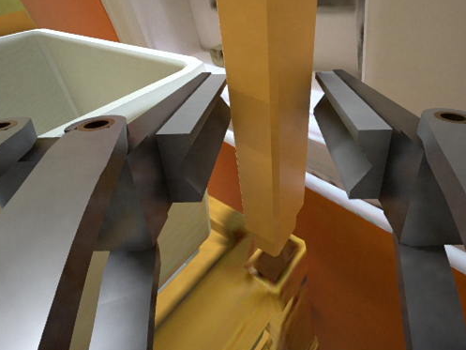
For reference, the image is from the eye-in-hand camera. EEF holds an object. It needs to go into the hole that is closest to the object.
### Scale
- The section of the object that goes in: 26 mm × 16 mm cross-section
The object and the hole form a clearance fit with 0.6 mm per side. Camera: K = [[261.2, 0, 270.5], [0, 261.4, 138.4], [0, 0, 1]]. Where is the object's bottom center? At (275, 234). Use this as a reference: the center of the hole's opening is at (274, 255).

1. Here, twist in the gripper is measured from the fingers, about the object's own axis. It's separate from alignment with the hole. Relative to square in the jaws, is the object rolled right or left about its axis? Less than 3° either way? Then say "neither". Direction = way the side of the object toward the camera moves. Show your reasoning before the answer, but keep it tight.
Across its bottom, its midline runs from (264, 229) to (287, 240)
Square in the fingers, that would run from (262, 235) to (288, 234)
So it's rolled about 31° left
Answer: left

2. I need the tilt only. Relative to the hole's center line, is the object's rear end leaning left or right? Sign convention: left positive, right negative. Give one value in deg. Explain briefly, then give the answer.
Bottom at (275, 234)
50 mm back along its center line: (274, 174)
If it were straight, that would be at (262, 174)
The difference has a component of 11.8 px right
At about 1.97 px/mm, that's 11.8 / 1.97 = 6.0 mm
Its rear end leans asin(6.0 / 50) = 7° that way, so its bottom points left
Answer: -7

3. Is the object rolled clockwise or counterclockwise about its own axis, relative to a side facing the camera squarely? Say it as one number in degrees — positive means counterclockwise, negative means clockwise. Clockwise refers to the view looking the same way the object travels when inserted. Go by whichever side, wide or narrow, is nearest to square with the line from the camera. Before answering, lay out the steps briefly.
Across its bottom, its midline runs from (264, 229) to (287, 240)
Square to the camera, that would run from (262, 235) to (288, 234)
So it's rolled about 31° clockwise
Answer: -31

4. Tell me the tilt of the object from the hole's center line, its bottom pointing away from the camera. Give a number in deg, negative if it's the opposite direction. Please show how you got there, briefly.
Bottom at (275, 234)
50 mm back along its center line: (274, 174)
If it were straight, that would be at (262, 174)
The difference has a component of 2.4 px toward the camera
At about 1.31 px/mm, that's 2.4 / 1.31 = 1.8 mm
Its rear end leans asin(1.8 / 50) = 2° that way, so its bottom points away from the camera
Answer: 2

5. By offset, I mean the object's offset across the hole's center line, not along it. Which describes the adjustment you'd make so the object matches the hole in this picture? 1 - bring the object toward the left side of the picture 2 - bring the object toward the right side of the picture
1

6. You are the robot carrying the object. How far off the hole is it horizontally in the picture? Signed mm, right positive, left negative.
+3.6 mm

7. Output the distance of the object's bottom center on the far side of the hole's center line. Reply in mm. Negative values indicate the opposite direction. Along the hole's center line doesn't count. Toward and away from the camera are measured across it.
5.2

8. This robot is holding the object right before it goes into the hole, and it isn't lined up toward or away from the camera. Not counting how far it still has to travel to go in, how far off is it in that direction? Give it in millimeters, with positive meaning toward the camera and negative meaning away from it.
-5.2 mm

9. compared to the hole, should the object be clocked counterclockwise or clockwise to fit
clockwise

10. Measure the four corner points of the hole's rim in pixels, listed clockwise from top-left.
(276, 232), (298, 245), (272, 281), (250, 265)

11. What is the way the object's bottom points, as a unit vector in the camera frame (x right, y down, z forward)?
[0.03, 0.82, 0.57]

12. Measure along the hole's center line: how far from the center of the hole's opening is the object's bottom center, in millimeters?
12.2 mm

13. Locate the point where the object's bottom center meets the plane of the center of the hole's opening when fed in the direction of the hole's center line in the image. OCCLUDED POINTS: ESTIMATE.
(278, 246)

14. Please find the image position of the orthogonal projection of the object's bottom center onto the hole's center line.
(271, 243)
